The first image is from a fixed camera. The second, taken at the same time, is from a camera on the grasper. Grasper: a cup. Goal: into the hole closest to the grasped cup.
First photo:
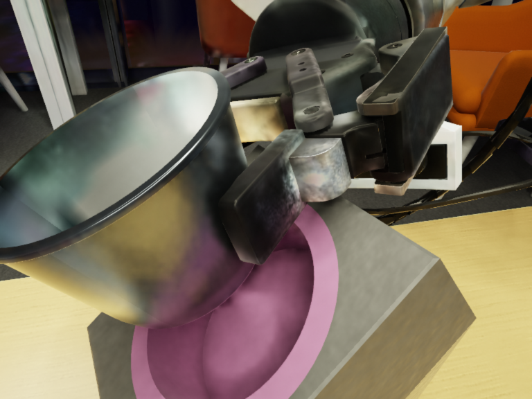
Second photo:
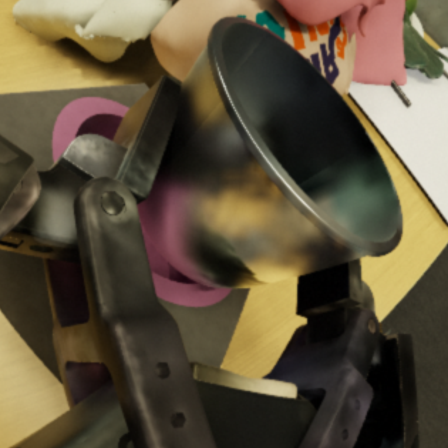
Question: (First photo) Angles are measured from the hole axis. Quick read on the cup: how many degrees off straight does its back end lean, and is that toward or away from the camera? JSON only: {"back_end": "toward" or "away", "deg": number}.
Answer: {"back_end": "toward", "deg": 4}
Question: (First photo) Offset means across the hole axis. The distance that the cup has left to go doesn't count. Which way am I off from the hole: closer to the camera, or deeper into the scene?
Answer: Deeper into the scene.
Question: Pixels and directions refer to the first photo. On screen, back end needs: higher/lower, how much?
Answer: Lower, 13°
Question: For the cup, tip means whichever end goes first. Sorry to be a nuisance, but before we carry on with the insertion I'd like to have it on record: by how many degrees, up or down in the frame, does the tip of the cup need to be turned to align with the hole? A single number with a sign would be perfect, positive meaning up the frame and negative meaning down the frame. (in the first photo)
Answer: +13°
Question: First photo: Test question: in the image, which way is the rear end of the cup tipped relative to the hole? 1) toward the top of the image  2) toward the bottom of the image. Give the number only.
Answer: 1
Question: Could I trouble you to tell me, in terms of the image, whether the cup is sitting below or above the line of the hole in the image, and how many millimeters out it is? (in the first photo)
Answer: Above, 5.4 mm
